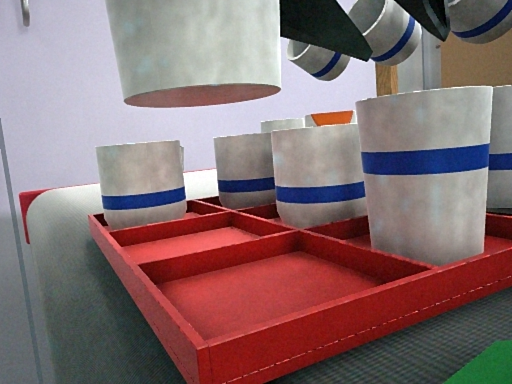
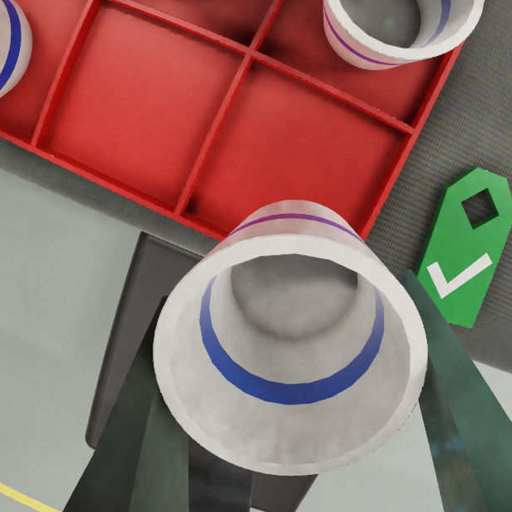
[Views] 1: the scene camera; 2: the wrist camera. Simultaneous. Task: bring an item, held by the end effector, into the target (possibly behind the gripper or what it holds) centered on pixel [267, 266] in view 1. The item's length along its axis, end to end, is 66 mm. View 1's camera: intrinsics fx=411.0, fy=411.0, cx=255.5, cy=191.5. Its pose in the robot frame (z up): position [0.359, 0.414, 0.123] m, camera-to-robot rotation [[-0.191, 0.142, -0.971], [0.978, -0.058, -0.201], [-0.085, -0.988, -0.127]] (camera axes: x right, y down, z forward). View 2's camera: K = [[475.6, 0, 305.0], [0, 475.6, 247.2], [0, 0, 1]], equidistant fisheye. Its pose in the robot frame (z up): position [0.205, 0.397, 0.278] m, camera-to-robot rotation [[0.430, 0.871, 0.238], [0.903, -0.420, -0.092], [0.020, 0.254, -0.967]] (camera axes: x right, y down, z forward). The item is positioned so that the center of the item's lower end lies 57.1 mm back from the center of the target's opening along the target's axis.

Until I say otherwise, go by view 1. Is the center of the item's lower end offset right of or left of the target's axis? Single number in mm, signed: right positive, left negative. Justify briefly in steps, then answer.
Leading end at (204,97), target at (267,266)
Gap along the axis ≈ 57.1 mm
Pushed straight in, it lands at (223,289)
Its miss has a component of 46.2 px left
Scale that way ≈ 3.07 px/mm
Offset = 46.2 / 3.07 = 15.0 mm
Answer: -15.0
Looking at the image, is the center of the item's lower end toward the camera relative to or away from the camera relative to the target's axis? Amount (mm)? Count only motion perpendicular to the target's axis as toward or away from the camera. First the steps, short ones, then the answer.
Leading end at (204,97), target at (267,266)
Gap along the axis ≈ 57.1 mm
Pushed straight in, it lands at (223,289)
Its miss has a component of 19.1 px toward the camera
Scale that way ≈ 1.01 px/mm
Offset = 19.1 / 1.01 = 18.9 mm
Answer: toward, 18.9 mm
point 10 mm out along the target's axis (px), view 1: (265,238)
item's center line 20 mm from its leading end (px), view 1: (196,25)
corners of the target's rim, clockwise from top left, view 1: (136,264), (298,230), (433,268), (203,341)
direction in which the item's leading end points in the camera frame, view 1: [0.09, 0.99, 0.11]
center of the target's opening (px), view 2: (293,173)
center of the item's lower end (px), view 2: (294,268)
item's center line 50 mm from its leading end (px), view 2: (291,335)
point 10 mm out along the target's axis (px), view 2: (293,176)
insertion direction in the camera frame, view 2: [-0.02, -0.25, 0.97]
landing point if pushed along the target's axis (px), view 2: (294,229)
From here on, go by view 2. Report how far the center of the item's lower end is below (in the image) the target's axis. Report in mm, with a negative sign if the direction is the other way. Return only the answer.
24.1
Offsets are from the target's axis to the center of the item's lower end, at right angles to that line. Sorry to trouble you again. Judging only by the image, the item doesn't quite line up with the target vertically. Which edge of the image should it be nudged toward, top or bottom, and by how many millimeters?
Top, 24.1 mm
